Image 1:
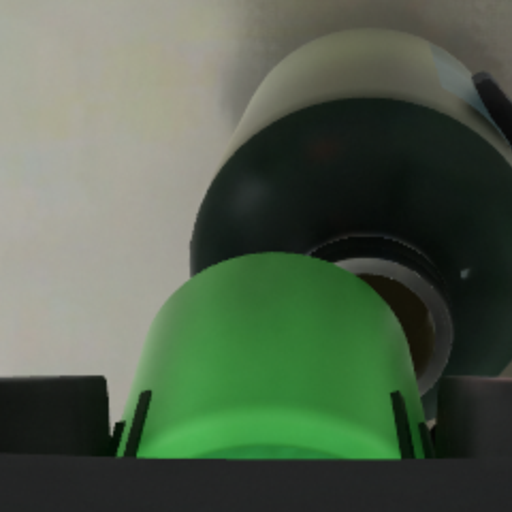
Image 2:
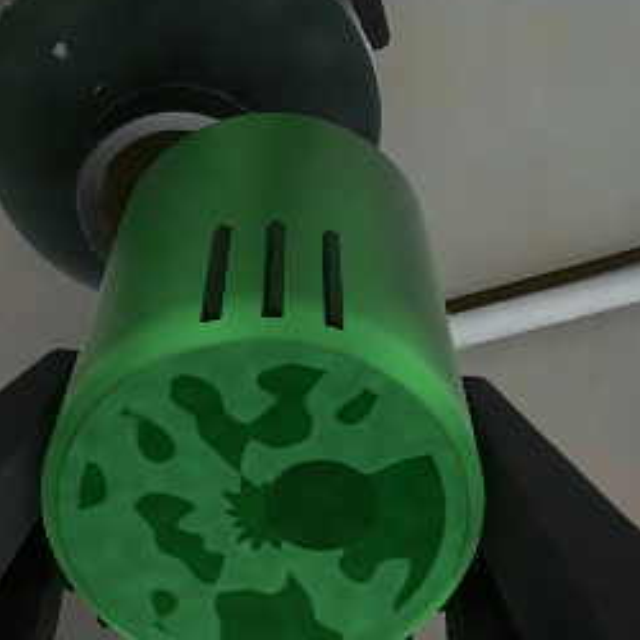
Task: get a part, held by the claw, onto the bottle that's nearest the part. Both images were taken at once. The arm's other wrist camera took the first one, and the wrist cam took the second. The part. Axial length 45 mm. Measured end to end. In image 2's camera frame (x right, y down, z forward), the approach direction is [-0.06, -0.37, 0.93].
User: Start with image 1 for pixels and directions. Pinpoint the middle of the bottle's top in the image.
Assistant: [364, 342]
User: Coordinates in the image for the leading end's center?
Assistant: [275, 378]
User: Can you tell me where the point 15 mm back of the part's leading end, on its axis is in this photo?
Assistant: [273, 435]
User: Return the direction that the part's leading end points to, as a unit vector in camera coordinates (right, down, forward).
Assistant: [0.05, -0.34, 0.94]
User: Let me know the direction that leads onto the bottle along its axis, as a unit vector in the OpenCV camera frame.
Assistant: [0.13, -0.35, 0.93]
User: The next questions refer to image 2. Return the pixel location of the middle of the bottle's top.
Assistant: [176, 207]
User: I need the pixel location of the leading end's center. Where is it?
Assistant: [274, 255]
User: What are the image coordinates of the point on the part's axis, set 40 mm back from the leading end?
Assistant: [263, 476]
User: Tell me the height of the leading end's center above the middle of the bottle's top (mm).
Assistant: 12.3 mm
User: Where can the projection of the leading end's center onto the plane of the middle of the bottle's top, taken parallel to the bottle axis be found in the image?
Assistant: [268, 209]
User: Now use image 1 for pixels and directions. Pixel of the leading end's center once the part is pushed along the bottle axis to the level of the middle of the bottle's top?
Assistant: [283, 339]
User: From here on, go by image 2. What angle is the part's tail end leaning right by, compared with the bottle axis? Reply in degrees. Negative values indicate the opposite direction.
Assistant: -5
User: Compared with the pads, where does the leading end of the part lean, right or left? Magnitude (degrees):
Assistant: 0°
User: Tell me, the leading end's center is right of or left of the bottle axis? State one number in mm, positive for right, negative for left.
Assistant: +11.7
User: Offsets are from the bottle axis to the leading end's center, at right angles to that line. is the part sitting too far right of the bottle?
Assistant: yes
